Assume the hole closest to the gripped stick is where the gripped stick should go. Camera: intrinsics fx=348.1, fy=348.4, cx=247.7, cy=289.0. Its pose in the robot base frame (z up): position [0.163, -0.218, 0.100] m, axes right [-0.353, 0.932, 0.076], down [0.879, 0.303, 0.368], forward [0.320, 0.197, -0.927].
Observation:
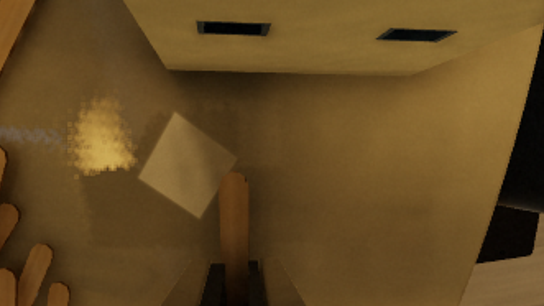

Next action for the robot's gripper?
Turn the gripped stick 15° clockwise, as seen from its tail end. Then push it straight in.

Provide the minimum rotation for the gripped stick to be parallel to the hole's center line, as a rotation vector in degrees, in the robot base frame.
[0, 0, -1]

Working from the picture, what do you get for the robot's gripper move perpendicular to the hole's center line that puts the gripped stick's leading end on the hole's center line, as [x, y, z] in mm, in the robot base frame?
[0.0, 0.0, 0.4]

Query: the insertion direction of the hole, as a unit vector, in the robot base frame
[-0.94, -0.35, 0.00]

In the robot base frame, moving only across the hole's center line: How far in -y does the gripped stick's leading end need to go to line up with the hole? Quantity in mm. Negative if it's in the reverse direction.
0.0

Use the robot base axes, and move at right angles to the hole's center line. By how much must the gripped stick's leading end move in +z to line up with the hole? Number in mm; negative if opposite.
+0.4

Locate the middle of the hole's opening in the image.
[233, 28]

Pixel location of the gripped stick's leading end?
[233, 171]

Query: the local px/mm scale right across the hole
6.2

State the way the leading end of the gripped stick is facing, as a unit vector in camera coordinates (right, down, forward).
[0.00, -0.93, -0.38]

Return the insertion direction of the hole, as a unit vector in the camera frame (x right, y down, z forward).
[0.01, -0.93, -0.37]

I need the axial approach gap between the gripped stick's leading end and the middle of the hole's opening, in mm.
21.9 mm

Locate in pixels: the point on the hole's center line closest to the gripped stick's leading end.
[234, 171]

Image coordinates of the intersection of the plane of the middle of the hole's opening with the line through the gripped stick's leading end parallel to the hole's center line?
[233, 29]

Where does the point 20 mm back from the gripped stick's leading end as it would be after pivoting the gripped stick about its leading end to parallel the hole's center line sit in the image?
[234, 273]
